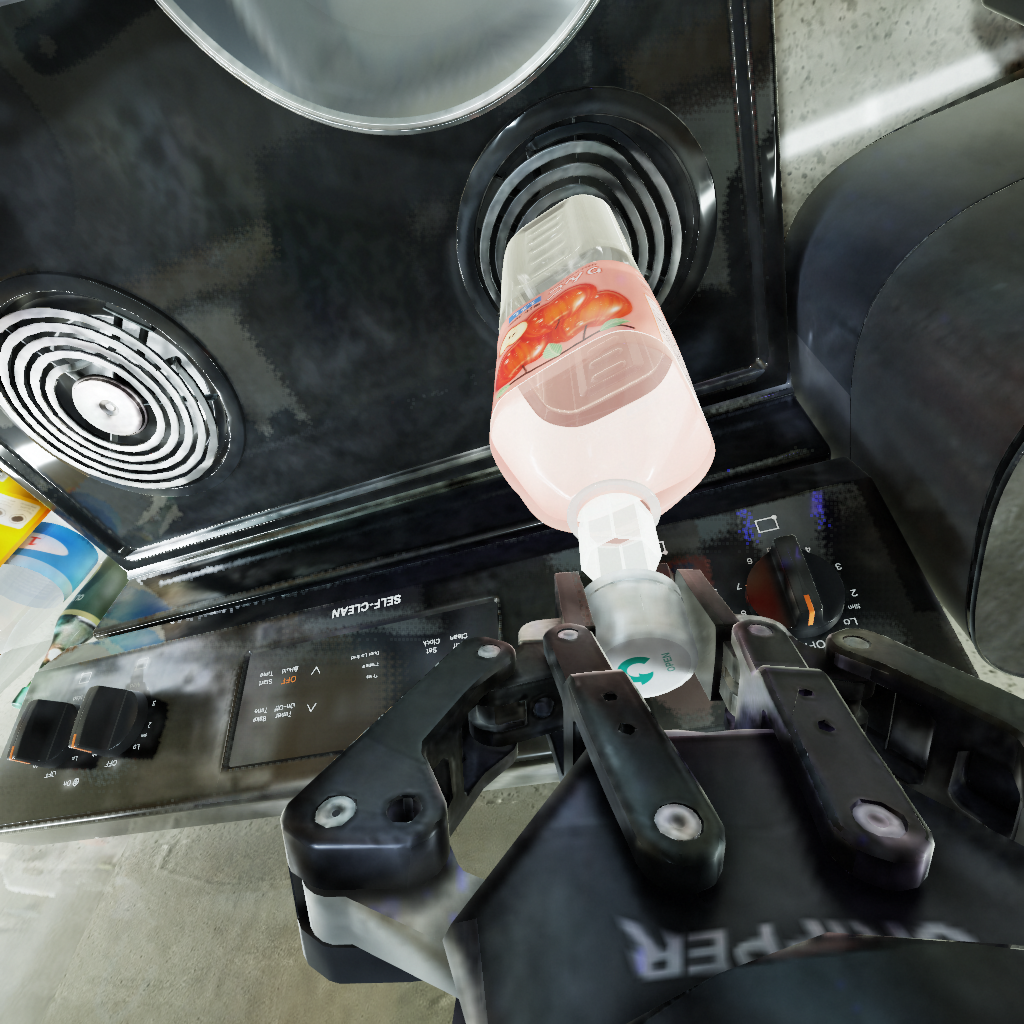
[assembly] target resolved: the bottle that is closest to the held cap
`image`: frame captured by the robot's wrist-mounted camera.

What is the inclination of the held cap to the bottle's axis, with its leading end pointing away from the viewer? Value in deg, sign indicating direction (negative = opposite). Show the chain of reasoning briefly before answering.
Leading end at [628, 604]
20 mm back along its center line: [641, 659]
If it were straight, that would be at [638, 662]
The difference has a component of 2.5 px toward the viewer
At about 1.98 px/mm, that's 2.5 / 1.98 = 1.3 mm
Its rear end leans asin(1.3 / 20) = 4° that way, so its leading end points away from the viewer
Answer: 4
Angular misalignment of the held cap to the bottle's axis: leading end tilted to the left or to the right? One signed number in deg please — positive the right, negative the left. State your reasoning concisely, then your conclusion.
Leading end at [628, 604]
20 mm back along its center line: [641, 659]
If it were straight, that would be at [638, 662]
The difference has a component of 3.3 px to the right
At about 3.69 px/mm, that's 3.3 / 3.69 = 0.9 mm
Its rear end leans asin(0.9 / 20) = 3° that way, so its leading end points to the left
Answer: -3
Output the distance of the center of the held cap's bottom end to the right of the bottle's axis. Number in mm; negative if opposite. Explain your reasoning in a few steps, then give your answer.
Leading end at [628, 604], bottle at [620, 563]
Gap along the axis ≈ 17.0 mm
Pushed straight on, it lands at [621, 562]
Its miss has a component of 1.2 px to the right
Scale that way ≈ 3.11 px/mm
Offset = 1.2 / 3.11 = 0.4 mm
Answer: 0.4
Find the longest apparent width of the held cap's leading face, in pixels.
105 px
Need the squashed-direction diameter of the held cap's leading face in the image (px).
69 px
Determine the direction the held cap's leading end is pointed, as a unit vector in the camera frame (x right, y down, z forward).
[-0.01, -0.62, 0.78]
